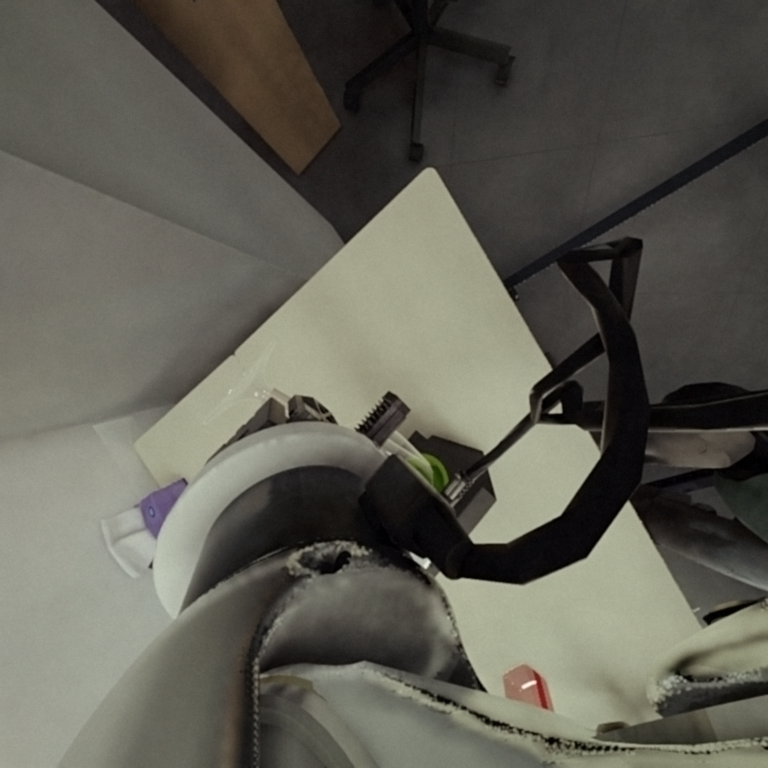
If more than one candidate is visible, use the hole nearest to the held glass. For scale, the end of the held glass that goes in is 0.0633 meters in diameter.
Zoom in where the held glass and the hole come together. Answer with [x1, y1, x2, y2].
[180, 270, 520, 610]
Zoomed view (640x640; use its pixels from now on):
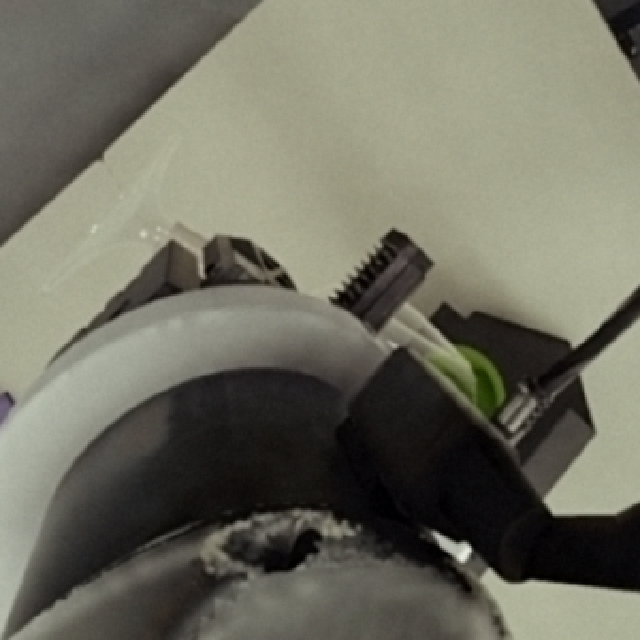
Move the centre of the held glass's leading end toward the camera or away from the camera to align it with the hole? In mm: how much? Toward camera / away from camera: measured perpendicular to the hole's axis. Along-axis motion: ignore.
0.7 mm toward
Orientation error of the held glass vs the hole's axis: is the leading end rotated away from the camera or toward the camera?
toward
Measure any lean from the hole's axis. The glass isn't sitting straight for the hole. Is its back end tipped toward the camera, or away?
Away
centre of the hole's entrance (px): (442, 410)
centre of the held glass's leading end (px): (432, 403)
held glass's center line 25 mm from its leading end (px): (400, 383)
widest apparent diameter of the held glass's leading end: 115 px
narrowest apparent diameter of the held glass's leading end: 77 px
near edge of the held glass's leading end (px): (469, 427)
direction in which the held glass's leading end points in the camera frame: [0.70, 0.58, 0.41]
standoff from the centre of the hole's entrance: 9.1 mm
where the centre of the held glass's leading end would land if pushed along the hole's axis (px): (441, 409)
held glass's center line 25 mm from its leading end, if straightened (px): (406, 386)
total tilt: 10.1°
